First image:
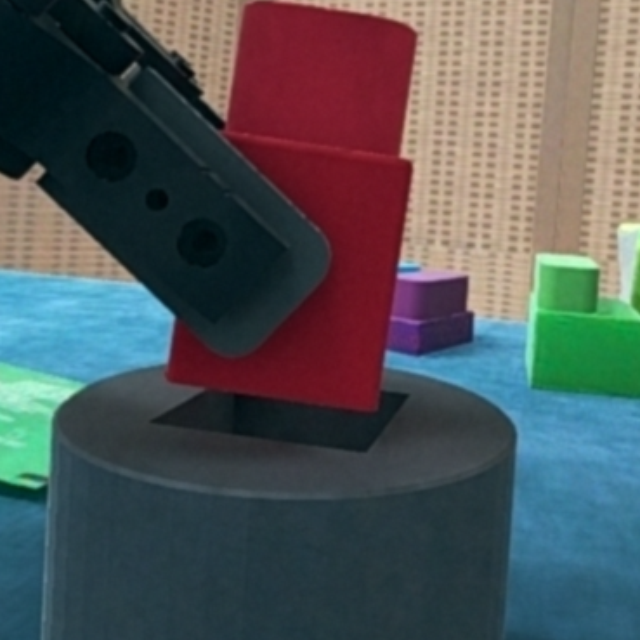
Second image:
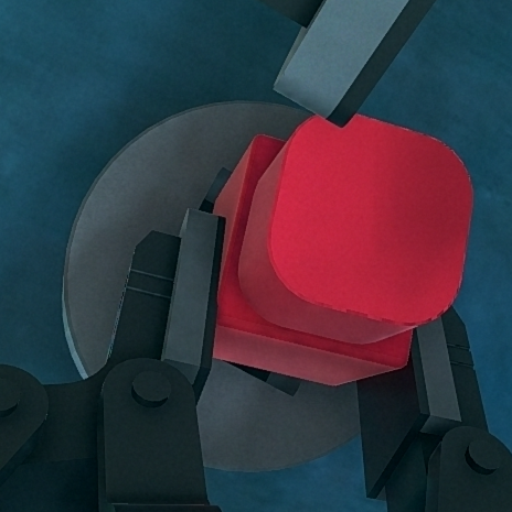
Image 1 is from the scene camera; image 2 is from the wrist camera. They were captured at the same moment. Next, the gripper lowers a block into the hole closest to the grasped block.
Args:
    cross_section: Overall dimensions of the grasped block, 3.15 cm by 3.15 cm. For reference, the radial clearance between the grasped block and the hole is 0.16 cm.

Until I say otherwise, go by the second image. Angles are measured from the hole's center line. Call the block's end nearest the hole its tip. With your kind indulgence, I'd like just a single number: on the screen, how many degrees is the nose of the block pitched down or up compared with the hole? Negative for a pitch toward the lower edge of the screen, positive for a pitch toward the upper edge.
-5.3°
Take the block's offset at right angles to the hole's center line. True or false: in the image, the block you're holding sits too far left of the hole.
False
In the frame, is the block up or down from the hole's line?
It's down from the line in the frame.
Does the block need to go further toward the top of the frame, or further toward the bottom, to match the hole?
Further toward the top
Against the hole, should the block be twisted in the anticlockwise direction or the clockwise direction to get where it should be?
clockwise
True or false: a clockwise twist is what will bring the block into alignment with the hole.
True
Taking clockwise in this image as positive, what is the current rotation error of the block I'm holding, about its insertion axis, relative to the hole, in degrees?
-14.1°
